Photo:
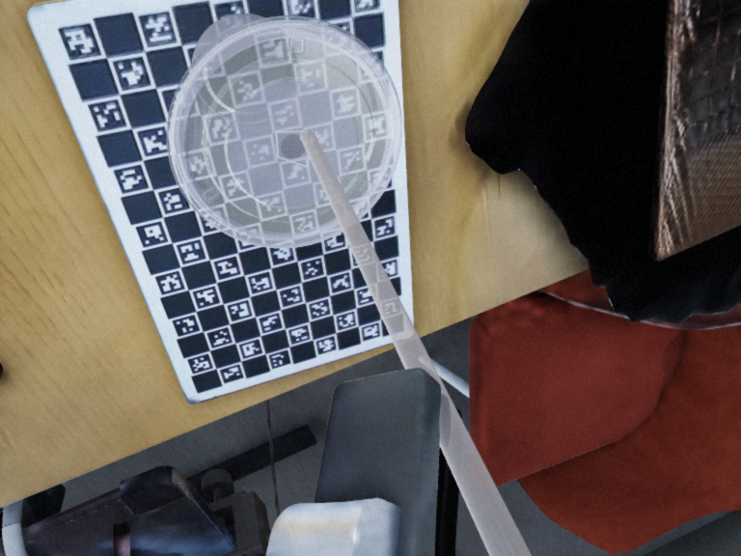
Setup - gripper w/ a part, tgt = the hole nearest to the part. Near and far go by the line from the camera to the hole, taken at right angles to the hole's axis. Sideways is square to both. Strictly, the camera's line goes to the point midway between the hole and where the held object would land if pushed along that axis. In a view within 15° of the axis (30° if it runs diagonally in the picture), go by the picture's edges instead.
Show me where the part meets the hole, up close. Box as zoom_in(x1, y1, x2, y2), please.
zoom_in(240, 40, 390, 190)
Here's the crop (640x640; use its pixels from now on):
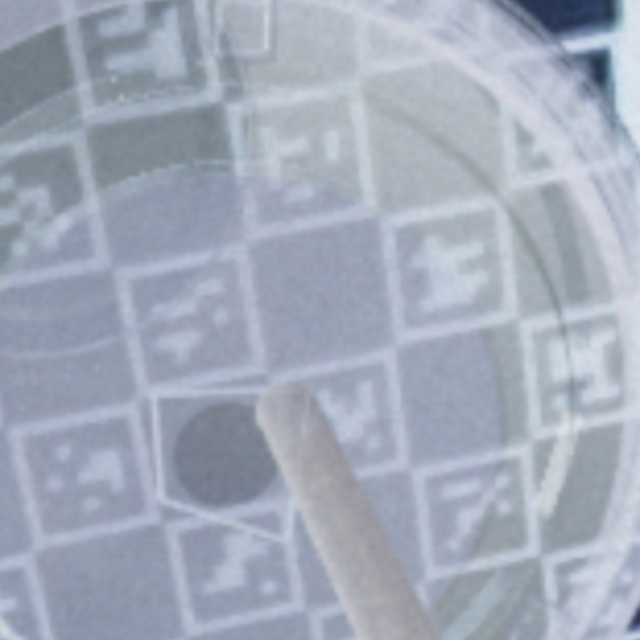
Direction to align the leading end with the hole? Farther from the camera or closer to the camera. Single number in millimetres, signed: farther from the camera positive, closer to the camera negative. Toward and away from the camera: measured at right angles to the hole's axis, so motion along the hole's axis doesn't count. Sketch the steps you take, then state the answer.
Leading end at (288, 411), hole at (244, 458)
Gap along the axis ≈ 14.6 mm
Pushed straight in, it lands at (254, 359)
Its miss has a component of 79.7 px closer to the camera
Scale that way ≈ 9.63 px/mm
Offset = 79.7 / 9.63 = 8.3 mm
Answer: 8.3
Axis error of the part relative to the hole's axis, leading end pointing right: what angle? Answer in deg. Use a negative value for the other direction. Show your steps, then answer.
Leading end at (288, 411)
30 mm back along its center line: (352, 542)
If it were straight, that would be at (370, 536)
The difference has a component of 18.3 px left
At about 12.01 px/mm, that's 18.3 / 12.01 = 1.5 mm
Its tail end leans asin(1.5 / 30) = 3° that way, so its leading end points right
Answer: 3
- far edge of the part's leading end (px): (304, 437)
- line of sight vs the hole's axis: 24°
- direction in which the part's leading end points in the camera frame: [-0.26, -0.56, 0.78]
